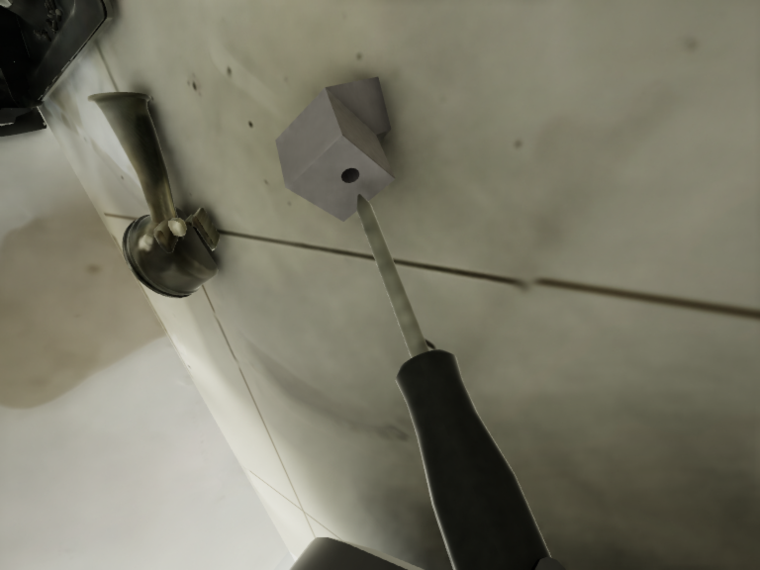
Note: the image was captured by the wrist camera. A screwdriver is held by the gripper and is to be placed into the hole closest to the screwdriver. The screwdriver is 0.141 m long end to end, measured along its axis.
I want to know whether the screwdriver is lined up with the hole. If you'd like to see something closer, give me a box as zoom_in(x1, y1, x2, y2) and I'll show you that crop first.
zoom_in(300, 150, 430, 280)
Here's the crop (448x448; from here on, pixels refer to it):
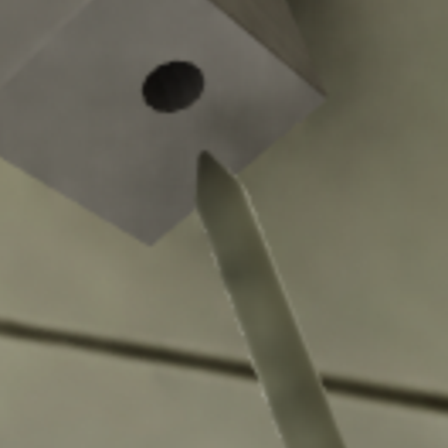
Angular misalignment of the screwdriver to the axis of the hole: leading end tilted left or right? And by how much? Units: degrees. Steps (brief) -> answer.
Leading end at (204, 155)
30 mm back along its center line: (296, 397)
If it were straight, that would be at (290, 397)
The difference has a component of 5.5 px right
At about 11.71 px/mm, that's 5.5 / 11.71 = 0.5 mm
Its back end leans asin(0.5 / 30) = 1° that way, so its leading end points left
So: left, 1°
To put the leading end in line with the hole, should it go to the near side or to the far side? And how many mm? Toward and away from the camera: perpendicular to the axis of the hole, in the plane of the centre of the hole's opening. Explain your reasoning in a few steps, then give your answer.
Leading end at (204, 155), hole at (173, 87)
Gap along the axis ≈ 6.7 mm
Pushed straight in, it lands at (187, 108)
Its miss has a component of 25.3 px to the far side
Scale that way ≈ 7.78 px/mm
Offset = 25.3 / 7.78 = 3.3 mm
So: near side, 3.3 mm
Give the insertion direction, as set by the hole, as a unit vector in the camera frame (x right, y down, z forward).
[-0.27, -0.81, 0.52]
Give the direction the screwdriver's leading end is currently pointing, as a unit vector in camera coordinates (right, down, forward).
[-0.29, -0.81, 0.52]
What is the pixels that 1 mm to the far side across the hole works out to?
8.0
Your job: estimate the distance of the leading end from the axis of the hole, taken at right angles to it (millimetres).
3.3 mm
